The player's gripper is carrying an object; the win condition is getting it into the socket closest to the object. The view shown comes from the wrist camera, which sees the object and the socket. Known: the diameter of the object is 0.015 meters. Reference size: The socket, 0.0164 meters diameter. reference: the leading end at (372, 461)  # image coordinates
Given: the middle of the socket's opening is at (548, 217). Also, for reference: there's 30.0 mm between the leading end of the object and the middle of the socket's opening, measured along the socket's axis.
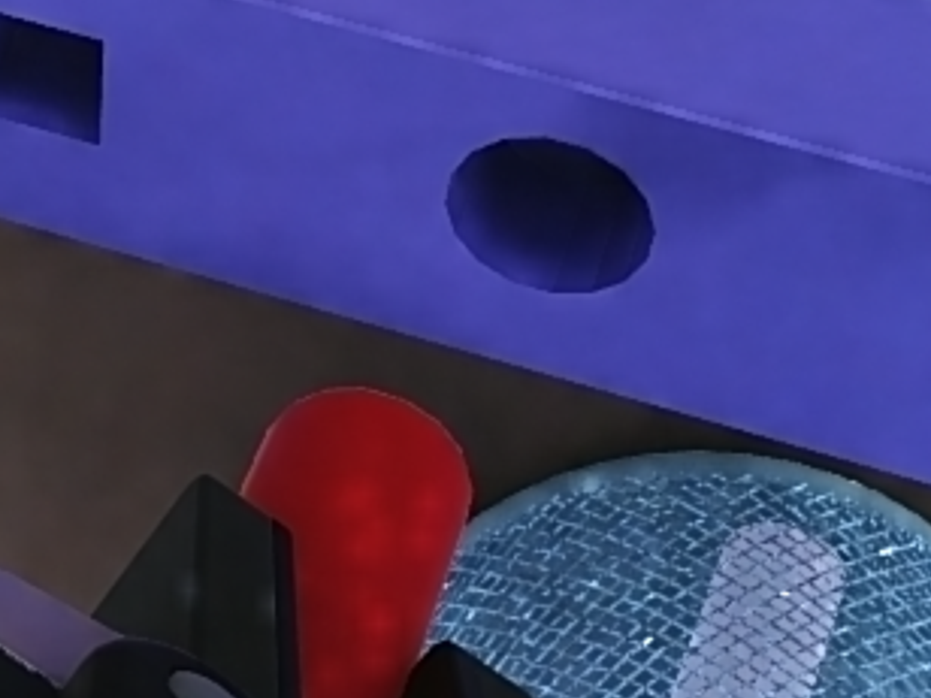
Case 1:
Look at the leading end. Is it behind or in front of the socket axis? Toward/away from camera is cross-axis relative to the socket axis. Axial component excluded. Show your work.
Leading end at (372, 461), socket at (548, 217)
Gap along the axis ≈ 30.0 mm
Pushed straight in, it lands at (477, 179)
Its miss has a component of 13.4 px toward the viewer
Scale that way ≈ 9.18 px/mm
Offset = 13.4 / 9.18 = 1.5 mm
So: in front
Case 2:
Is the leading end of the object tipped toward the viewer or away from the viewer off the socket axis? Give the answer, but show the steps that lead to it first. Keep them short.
If it were straight, the object would be seen about 52° from end-on
It's seen about 45° from end-on
Its back end leans 52 - 45 = 7° toward the viewer, so its leading end points away from the viewer
So: away
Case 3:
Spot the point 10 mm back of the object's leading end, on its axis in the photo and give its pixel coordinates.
(334, 558)
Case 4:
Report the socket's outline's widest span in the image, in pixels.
214
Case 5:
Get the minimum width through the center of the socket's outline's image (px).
149
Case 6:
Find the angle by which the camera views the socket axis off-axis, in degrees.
45
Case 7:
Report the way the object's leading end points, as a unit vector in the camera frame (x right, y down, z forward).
[0.31, -0.63, 0.71]
